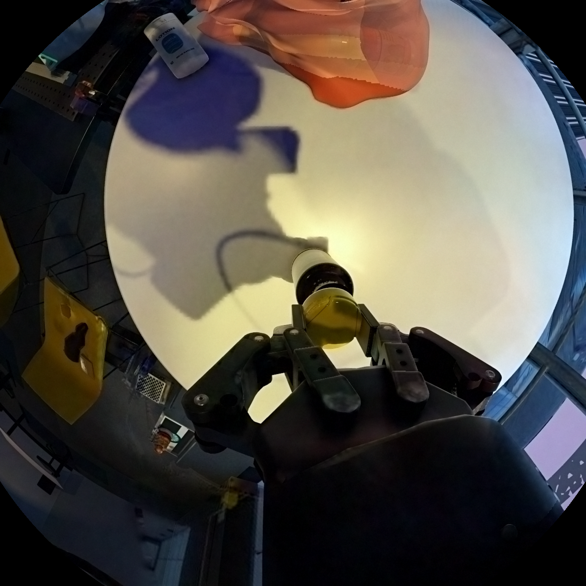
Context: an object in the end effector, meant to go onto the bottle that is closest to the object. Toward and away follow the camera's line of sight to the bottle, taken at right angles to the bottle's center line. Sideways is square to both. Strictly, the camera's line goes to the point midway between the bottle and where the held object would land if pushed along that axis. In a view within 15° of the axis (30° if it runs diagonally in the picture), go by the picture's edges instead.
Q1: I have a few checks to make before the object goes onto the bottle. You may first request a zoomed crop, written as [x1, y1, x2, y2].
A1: [260, 240, 370, 350]
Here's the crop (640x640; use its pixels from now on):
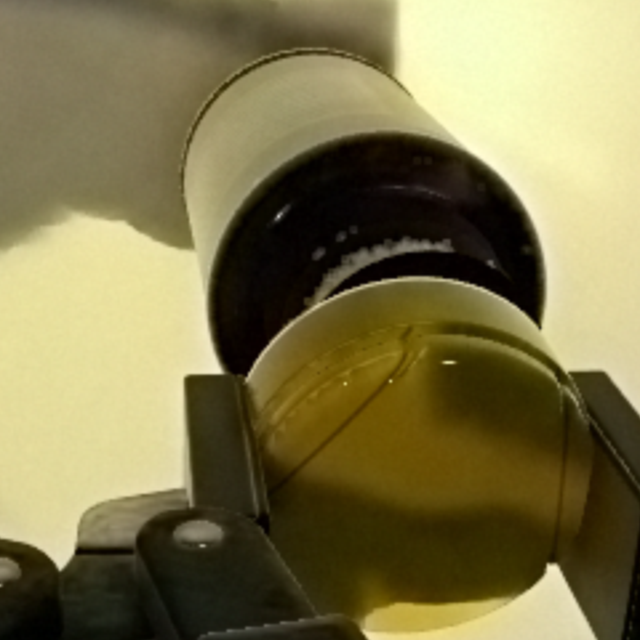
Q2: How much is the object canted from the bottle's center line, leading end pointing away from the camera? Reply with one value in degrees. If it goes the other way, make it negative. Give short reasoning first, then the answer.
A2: If it were straight, the object would be seen about 27° from end-on
It's seen about 36° from end-on
Its tail end leans 36 - 27 = 9° away from the camera, so its leading end points towards the camera
So: -9
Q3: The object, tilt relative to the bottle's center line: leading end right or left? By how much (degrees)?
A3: 4° right
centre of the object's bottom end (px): [401, 425]
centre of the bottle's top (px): [421, 375]
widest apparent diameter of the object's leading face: 336 px
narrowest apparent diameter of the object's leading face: 271 px
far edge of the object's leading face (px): [458, 539]
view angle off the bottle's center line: 26°
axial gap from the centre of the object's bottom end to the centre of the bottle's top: 10.8 mm
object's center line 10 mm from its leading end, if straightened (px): [417, 462]
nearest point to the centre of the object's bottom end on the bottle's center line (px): [438, 409]
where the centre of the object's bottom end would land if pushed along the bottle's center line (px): [386, 390]
